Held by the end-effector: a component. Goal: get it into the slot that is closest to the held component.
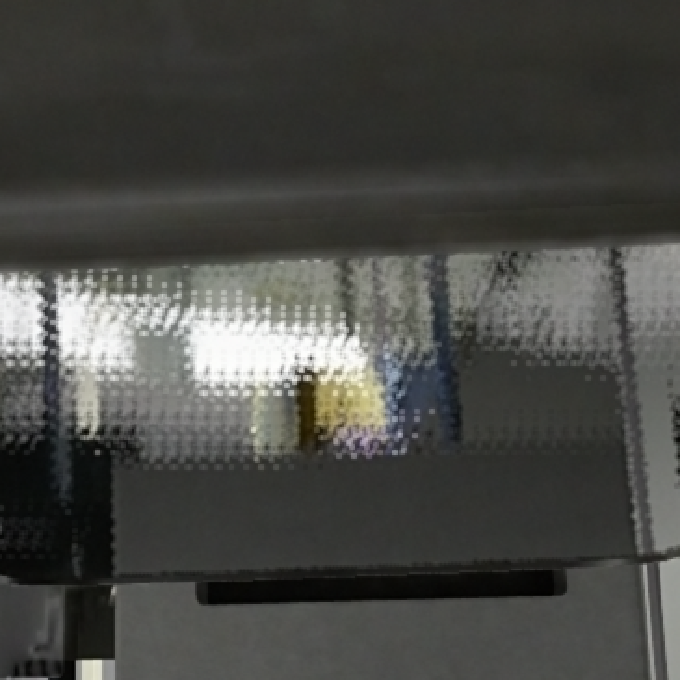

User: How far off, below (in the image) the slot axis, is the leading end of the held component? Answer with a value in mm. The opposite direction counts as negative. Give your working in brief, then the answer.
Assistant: Leading end at (334, 529), slot at (379, 567)
Gap along the axis ≈ 143.5 mm
Pushed straight in, it lands at (352, 590)
Its miss has a component of 23.0 px down in the image
Scale that way ≈ 5.45 px/mm
Offset = 23.0 / 5.45 = 4.2 mm
So: 4.2
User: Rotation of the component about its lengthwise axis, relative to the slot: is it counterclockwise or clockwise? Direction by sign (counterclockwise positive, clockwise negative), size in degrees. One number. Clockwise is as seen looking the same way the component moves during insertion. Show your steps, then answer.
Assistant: Across its leading end, its midline runs from (55, 540) to (616, 519)
Matched to the slot, that would run from (55, 537) to (616, 522)
So it's rolled about 1° counterclockwise
So: 1
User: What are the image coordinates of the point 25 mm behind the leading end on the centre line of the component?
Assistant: (331, 506)
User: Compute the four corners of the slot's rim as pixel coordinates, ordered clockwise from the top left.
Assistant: (195, 540), (563, 530), (567, 595), (195, 605)
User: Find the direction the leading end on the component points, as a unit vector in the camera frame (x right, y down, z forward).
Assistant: [0.05, 0.27, 0.96]
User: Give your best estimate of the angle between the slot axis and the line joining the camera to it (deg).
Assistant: 3
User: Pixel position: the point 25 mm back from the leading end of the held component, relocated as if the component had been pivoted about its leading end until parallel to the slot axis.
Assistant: (327, 507)
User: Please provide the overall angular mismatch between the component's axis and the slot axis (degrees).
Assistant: 1
